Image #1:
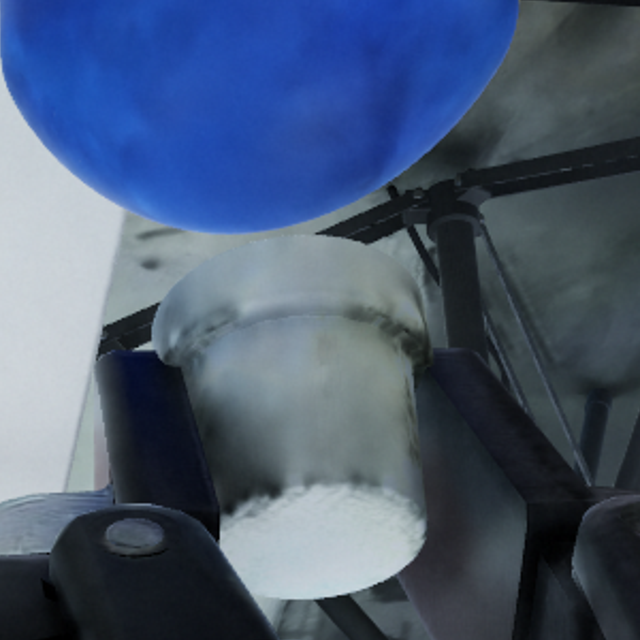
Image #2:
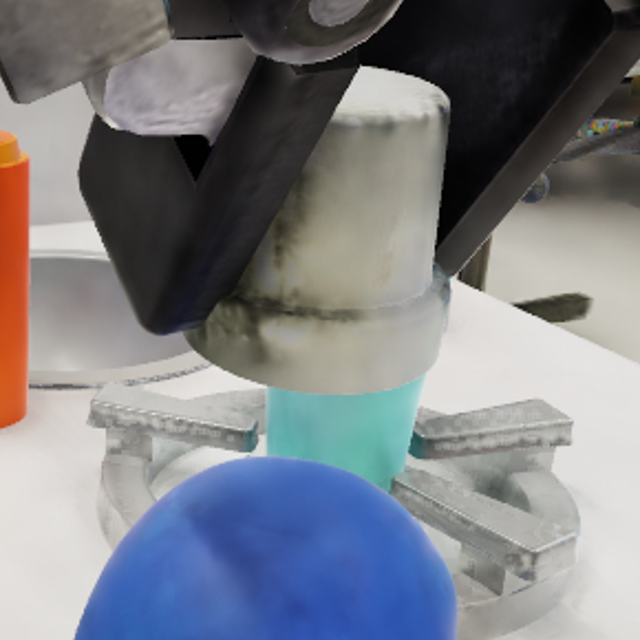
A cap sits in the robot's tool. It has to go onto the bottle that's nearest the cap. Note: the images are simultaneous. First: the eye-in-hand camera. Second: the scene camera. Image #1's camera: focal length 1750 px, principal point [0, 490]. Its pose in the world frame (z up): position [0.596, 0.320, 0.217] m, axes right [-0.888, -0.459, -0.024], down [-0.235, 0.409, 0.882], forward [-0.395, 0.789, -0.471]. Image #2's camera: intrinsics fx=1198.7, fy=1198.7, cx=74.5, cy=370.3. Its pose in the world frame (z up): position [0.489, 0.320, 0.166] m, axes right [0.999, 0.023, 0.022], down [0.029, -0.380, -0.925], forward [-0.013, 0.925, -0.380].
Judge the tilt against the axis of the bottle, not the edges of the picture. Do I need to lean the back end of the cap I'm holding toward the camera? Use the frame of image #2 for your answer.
No.
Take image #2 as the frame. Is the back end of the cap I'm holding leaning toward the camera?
Yes.
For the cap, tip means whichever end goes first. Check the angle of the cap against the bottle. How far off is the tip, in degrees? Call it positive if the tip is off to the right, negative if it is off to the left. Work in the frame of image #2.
-1.7°
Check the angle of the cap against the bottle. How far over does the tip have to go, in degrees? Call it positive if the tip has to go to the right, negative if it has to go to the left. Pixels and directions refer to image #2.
+1.7°
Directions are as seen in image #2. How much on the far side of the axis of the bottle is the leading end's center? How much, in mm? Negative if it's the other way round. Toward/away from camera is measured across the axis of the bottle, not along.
-0.8
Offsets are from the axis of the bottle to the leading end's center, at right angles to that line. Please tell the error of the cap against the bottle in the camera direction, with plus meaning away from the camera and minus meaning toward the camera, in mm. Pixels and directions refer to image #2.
-0.8 mm
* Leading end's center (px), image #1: [286, 322]
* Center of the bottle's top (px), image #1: [280, 184]
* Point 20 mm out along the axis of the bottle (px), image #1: [291, 353]
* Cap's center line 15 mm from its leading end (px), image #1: [303, 453]
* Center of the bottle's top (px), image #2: [278, 486]
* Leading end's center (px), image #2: [307, 334]
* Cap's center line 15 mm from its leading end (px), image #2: [326, 191]
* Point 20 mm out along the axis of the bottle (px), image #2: [295, 308]
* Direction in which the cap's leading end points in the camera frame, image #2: [-0.03, 0.88, 0.47]
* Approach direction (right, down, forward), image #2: [-0.02, 0.92, 0.38]
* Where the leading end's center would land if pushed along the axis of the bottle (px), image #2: [291, 491]
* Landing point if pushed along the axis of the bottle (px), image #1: [276, 174]
